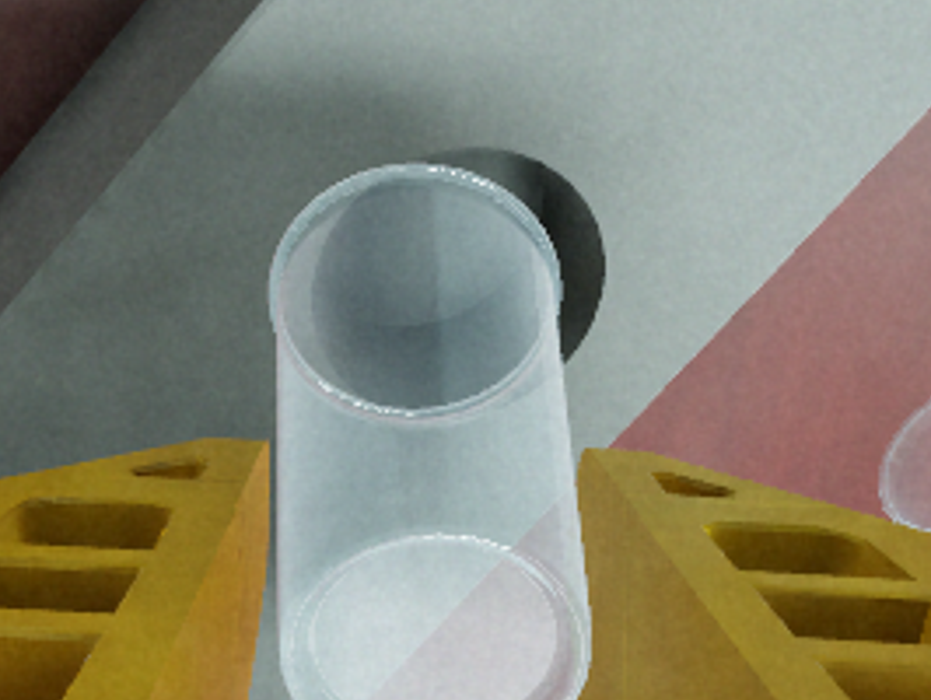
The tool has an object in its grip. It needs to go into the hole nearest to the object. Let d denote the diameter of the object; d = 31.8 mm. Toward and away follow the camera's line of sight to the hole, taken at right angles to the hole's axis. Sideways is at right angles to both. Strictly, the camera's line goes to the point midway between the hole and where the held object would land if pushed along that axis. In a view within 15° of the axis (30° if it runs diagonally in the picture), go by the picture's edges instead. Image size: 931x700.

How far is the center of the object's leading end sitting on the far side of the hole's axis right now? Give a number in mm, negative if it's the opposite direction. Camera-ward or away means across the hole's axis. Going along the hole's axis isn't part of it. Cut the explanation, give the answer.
-7.6
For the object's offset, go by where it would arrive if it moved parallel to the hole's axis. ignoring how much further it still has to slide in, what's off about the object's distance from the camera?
it's too close
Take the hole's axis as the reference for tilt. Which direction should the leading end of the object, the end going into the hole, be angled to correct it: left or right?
left
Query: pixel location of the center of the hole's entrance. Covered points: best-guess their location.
(460, 288)
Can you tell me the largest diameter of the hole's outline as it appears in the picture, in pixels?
303 px
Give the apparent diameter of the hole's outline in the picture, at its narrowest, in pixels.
260 px
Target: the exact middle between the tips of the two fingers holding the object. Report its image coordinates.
(425, 513)
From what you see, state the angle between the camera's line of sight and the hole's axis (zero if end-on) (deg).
31 deg
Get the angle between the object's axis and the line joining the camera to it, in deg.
30 deg
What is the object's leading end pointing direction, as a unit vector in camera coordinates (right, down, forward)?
[0.01, -0.41, 0.91]
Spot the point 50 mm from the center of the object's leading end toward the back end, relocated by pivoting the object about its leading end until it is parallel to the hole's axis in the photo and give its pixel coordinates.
(560, 585)
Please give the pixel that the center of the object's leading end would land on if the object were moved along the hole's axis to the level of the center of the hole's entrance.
(396, 258)
